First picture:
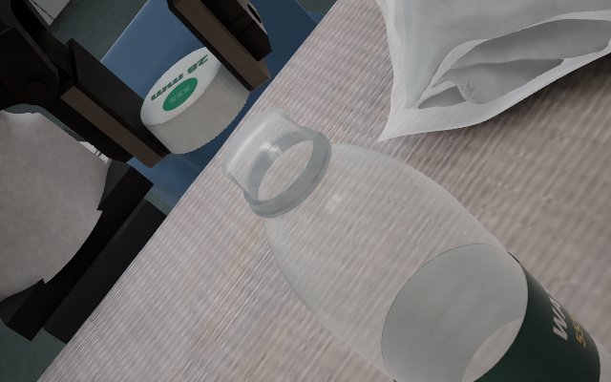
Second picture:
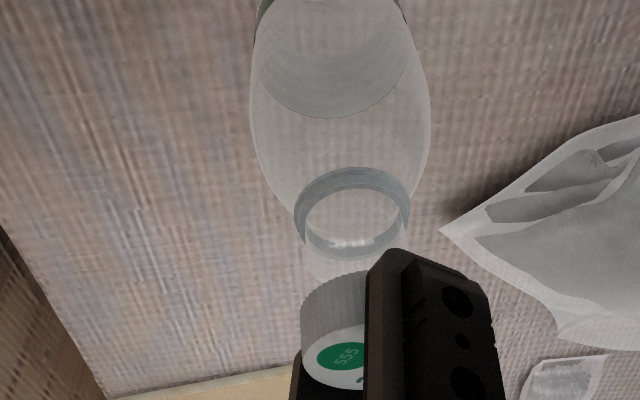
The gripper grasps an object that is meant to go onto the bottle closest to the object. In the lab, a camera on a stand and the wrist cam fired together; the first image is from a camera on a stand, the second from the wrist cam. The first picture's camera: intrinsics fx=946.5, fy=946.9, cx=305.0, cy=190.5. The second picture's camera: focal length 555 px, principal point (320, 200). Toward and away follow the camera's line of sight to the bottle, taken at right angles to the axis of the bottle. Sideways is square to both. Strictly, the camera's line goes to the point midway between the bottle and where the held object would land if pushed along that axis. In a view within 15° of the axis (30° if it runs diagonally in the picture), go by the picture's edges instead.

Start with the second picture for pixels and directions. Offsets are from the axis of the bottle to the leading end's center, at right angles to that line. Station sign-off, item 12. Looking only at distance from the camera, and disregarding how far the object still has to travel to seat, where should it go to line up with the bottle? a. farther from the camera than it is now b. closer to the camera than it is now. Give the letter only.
a
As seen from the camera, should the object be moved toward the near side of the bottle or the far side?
far
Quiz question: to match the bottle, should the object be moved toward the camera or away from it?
Away from it
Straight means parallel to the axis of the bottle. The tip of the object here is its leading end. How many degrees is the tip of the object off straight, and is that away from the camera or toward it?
4°, toward the camera
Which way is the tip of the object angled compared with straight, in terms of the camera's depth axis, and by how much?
Toward the camera, 4°
